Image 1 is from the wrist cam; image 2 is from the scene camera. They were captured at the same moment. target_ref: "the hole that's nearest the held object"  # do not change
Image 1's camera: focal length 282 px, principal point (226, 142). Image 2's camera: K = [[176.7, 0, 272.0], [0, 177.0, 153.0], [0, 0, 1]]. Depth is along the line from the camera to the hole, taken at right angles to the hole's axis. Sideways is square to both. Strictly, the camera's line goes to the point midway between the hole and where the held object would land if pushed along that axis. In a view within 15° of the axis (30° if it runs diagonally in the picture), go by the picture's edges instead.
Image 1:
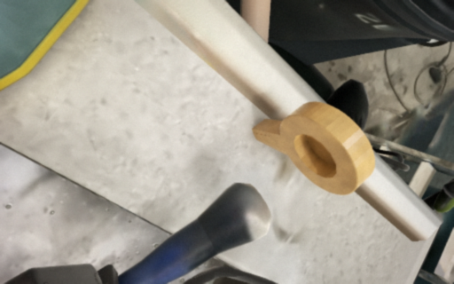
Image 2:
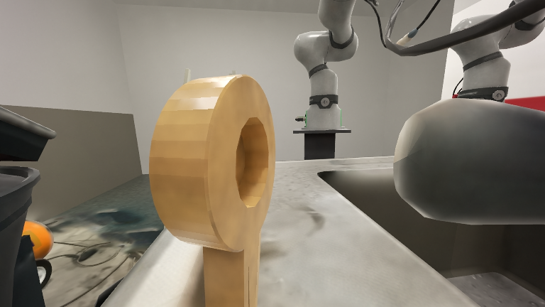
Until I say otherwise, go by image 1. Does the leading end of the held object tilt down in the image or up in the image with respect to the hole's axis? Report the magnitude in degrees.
Down, 7°

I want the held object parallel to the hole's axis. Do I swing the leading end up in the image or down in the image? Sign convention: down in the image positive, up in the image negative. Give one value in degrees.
-7

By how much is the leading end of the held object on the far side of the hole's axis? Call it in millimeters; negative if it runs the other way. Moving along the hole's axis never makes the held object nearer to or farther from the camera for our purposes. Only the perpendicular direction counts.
-6

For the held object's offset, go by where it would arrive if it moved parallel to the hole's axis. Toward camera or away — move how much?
6 mm away from the camera.

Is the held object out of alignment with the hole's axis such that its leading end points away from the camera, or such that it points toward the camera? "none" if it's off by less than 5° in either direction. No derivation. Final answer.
none

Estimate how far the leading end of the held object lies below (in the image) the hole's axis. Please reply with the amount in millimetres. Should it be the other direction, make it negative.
0
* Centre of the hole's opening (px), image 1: (314, 156)
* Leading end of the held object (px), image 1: (259, 202)
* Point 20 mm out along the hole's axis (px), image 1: (295, 171)
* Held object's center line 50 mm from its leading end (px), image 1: (194, 243)
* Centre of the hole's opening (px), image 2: (256, 161)
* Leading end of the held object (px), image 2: (406, 156)
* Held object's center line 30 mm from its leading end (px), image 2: (528, 168)
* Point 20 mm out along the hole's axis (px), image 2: (299, 163)
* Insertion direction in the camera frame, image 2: [-0.96, -0.02, 0.26]
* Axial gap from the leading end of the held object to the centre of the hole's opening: 58 mm
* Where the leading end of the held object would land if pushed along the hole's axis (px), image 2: (252, 152)
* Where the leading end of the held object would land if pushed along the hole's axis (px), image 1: (316, 153)
